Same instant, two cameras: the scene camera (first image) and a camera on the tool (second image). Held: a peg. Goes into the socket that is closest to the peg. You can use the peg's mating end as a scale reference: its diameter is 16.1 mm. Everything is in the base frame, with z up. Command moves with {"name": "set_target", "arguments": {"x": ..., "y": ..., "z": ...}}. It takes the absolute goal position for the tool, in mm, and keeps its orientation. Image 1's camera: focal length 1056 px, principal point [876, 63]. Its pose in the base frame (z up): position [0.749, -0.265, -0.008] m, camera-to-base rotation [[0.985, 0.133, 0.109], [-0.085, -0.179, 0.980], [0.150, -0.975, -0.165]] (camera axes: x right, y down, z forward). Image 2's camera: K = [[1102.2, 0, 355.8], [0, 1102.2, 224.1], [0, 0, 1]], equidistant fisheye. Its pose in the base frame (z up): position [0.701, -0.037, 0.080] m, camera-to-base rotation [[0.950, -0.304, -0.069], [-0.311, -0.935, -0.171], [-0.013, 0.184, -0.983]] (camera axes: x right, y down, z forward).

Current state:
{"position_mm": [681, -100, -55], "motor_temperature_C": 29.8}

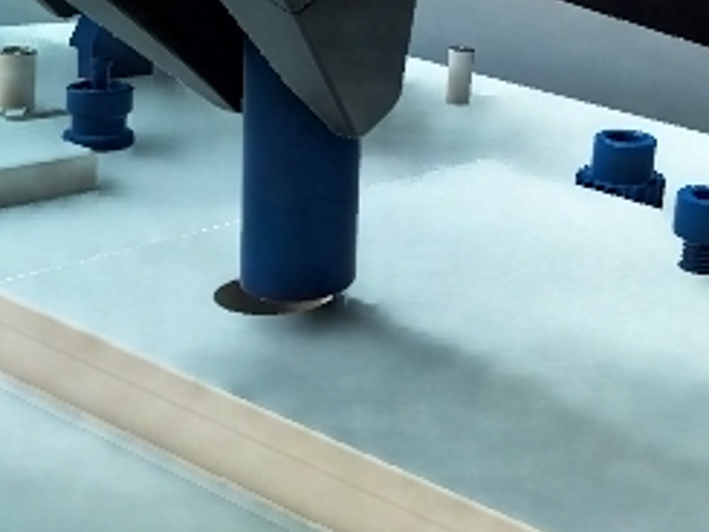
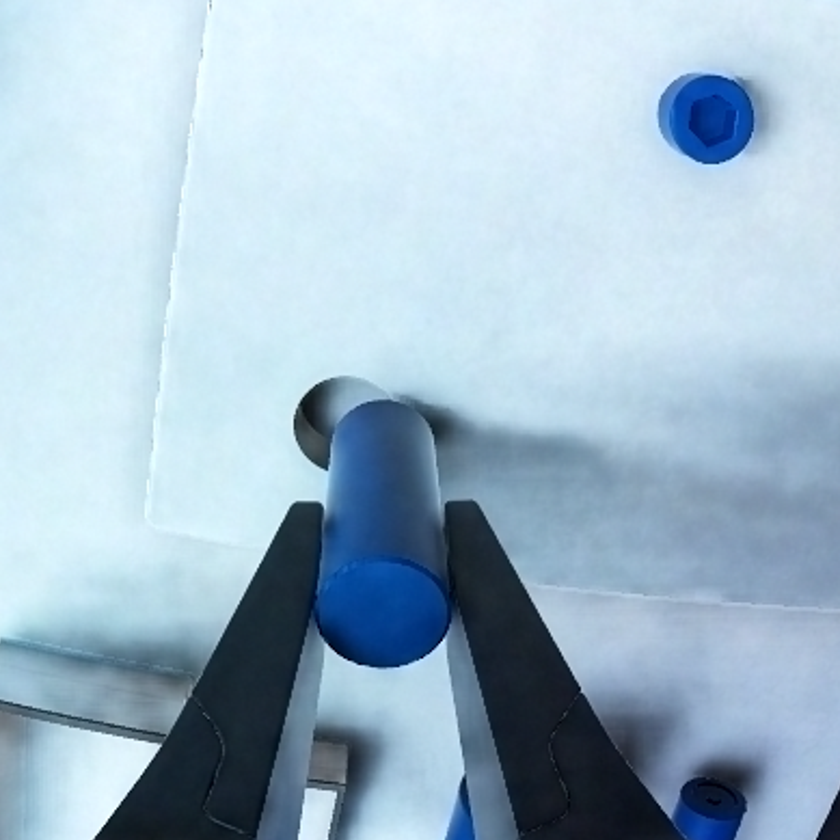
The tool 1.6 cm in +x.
{"name": "set_target", "arguments": {"x": 697, "y": -100, "z": -55}}
